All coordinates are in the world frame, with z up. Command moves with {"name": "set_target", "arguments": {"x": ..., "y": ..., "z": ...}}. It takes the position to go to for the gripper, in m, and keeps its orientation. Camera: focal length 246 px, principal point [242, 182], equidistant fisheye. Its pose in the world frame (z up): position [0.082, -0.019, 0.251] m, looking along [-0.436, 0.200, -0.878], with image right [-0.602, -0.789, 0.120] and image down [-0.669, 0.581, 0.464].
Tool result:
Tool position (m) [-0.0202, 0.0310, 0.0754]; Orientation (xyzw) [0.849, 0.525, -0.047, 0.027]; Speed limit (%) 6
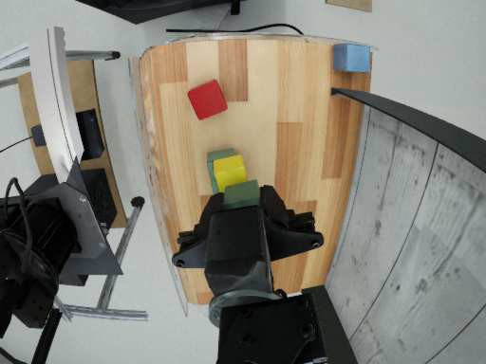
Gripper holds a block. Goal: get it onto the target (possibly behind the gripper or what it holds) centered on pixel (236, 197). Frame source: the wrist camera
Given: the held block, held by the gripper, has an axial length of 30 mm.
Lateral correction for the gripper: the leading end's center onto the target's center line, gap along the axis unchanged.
{"name": "set_target", "arguments": {"x": -0.0207, "y": 0.0402, "z": 0.0754}}
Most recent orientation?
[0.849, 0.525, -0.047, 0.027]
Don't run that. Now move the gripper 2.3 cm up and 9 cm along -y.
{"name": "set_target", "arguments": {"x": -0.0202, "y": -0.0590, "z": 0.0984}}
